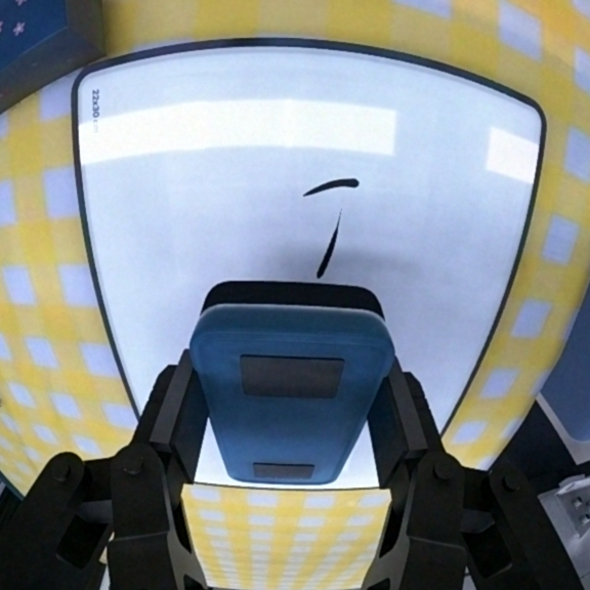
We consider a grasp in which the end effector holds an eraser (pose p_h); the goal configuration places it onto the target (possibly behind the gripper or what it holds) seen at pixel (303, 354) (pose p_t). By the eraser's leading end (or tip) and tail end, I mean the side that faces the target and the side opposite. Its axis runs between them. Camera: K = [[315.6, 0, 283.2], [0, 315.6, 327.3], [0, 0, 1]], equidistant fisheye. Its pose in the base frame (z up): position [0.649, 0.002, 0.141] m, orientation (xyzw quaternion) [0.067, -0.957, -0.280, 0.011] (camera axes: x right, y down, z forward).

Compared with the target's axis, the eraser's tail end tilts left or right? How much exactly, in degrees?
left, 1 deg

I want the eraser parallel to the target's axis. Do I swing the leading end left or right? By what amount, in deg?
left, 1 deg

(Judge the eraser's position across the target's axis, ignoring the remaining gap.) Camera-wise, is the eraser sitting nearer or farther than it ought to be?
nearer

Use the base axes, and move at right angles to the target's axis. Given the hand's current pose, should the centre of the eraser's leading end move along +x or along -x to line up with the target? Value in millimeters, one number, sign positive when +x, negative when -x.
-10

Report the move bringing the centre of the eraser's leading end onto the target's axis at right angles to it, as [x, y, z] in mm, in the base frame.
[-10.2, 10.0, 0.0]

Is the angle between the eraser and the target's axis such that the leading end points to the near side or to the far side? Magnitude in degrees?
near side, 11 deg

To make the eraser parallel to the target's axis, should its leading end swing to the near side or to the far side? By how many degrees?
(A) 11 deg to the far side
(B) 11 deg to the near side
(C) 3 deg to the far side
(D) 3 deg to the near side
A

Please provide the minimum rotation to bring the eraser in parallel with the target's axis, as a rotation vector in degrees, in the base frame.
[11, 1, 0]

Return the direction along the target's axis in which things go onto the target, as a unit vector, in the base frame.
[0.00, 0.00, -1.00]

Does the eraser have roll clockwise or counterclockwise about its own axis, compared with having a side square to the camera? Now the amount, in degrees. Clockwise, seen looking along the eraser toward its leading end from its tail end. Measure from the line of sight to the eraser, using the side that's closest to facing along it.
clockwise, 1 deg

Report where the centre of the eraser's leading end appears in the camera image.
(287, 392)

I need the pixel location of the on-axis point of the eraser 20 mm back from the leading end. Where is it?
(286, 434)

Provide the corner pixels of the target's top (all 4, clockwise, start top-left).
(69, 69), (550, 106), (412, 486), (162, 479)

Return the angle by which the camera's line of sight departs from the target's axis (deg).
38 deg

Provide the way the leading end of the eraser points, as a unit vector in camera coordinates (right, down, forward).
[0.03, -0.68, 0.73]

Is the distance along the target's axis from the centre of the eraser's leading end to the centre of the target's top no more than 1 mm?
no

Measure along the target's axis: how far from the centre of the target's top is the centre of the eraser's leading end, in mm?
40 mm

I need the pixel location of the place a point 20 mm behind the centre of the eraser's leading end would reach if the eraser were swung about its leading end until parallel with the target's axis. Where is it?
(286, 429)

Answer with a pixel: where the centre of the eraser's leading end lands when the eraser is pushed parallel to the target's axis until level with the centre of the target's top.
(287, 337)
